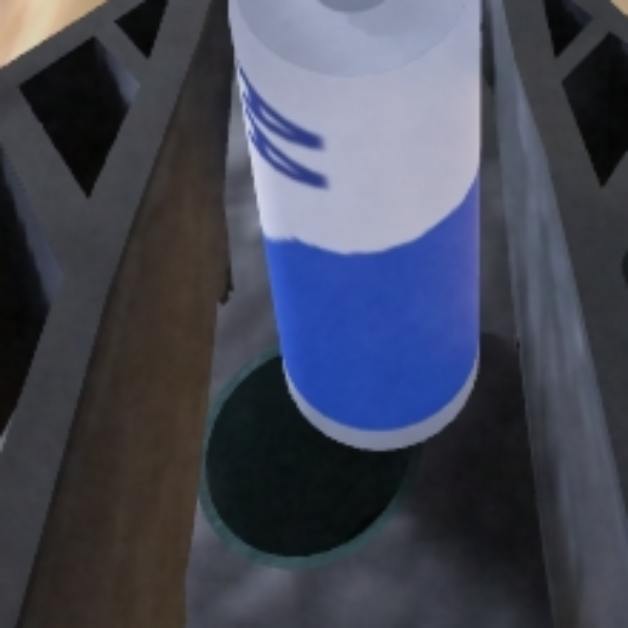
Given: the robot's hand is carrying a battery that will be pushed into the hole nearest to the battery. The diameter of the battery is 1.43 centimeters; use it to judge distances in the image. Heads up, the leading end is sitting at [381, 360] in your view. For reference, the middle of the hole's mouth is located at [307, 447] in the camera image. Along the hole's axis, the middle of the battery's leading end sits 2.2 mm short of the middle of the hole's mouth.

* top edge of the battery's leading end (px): [381, 271]
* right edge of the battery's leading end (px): [478, 358]
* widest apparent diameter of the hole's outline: 224 px
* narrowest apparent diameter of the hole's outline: 192 px
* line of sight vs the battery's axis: 25.0°
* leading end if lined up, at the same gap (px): [298, 434]
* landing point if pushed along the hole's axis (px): [389, 373]
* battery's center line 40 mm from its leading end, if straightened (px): [195, 69]
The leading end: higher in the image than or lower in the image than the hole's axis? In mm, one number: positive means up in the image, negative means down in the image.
+4.9
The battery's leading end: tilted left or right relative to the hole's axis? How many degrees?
left, 14.3°
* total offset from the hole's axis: 8.0 mm
